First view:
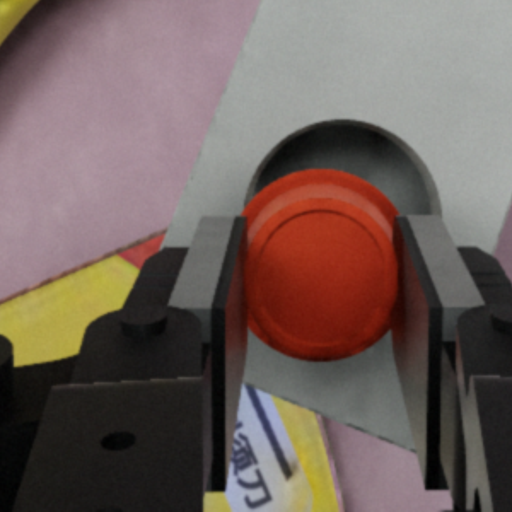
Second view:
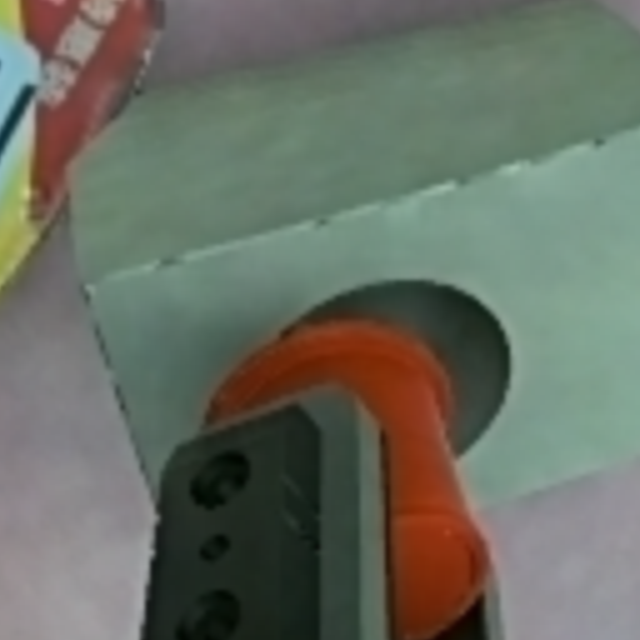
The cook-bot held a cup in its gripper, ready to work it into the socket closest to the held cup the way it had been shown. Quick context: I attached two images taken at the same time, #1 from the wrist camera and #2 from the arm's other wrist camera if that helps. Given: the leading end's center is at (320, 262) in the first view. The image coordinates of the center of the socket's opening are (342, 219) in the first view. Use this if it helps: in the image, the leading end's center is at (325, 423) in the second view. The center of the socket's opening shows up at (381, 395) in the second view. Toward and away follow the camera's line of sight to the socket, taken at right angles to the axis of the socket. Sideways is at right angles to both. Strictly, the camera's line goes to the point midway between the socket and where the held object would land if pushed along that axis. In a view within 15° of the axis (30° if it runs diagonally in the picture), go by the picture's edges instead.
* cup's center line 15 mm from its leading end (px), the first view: (320, 269)
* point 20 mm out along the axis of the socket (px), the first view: (345, 226)
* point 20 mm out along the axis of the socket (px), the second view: (427, 502)
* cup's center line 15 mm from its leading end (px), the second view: (359, 505)
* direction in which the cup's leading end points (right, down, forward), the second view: [-0.17, -0.38, 0.91]
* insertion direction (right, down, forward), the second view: [-0.15, -0.39, 0.91]
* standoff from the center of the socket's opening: 3.4 mm
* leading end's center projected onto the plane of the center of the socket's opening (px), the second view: (319, 406)
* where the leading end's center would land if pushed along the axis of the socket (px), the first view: (320, 261)
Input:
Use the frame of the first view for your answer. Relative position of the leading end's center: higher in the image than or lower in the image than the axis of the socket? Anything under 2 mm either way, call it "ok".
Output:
lower
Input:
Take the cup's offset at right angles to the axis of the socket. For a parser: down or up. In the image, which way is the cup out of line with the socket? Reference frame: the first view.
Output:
down
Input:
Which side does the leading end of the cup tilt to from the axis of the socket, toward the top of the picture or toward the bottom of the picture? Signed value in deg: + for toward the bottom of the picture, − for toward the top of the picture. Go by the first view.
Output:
1.5
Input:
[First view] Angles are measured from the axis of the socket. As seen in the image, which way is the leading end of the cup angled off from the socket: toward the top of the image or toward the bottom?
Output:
bottom
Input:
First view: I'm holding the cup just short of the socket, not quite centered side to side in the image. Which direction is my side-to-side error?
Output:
Leftward.
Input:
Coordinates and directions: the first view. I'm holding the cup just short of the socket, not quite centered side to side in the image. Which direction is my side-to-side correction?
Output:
Rightward.
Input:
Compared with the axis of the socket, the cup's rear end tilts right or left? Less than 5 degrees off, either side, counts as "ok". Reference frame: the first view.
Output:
ok
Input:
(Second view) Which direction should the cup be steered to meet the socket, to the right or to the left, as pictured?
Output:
It should be steered to the right.
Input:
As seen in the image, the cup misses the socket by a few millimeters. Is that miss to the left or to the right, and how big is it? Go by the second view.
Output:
To the left, 7.6 mm
